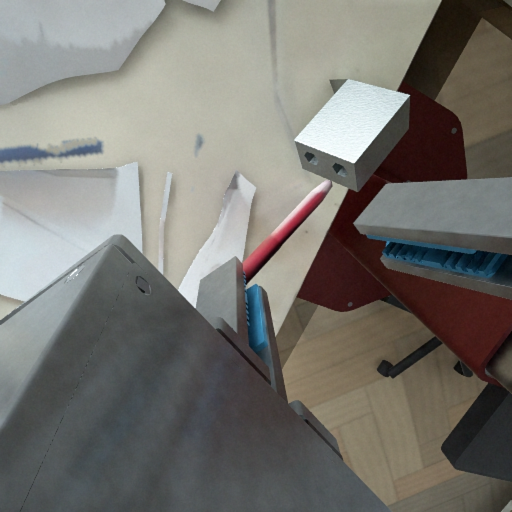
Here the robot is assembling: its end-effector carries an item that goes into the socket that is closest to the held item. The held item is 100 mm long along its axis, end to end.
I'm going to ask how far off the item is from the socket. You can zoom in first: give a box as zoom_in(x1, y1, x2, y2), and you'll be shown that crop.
zoom_in(270, 160, 370, 260)
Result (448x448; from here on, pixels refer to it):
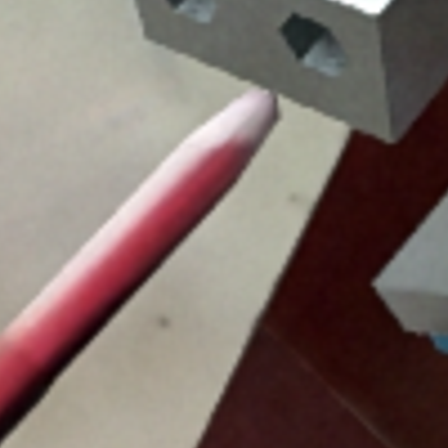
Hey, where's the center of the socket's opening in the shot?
(313,44)
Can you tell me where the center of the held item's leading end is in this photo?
(276,93)
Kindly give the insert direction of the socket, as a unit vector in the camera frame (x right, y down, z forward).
[0.62, -0.75, 0.23]
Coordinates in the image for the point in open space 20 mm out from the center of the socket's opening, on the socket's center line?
(222,154)
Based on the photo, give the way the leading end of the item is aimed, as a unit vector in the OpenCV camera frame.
[0.65, -0.69, 0.31]
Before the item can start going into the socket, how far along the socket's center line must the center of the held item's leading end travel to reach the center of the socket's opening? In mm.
9 mm
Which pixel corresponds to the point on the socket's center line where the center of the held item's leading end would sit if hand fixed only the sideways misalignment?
(273,92)
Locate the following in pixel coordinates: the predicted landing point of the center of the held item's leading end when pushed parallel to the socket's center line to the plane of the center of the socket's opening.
(315,45)
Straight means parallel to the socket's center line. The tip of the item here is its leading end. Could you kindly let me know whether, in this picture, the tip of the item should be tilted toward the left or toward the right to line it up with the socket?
The tip should be tilted toward the left.
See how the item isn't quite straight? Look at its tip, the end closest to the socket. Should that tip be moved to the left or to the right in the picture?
Left
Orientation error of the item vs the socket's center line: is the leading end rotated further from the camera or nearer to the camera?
Further
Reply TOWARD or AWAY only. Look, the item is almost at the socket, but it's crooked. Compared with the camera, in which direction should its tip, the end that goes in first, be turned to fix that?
TOWARD
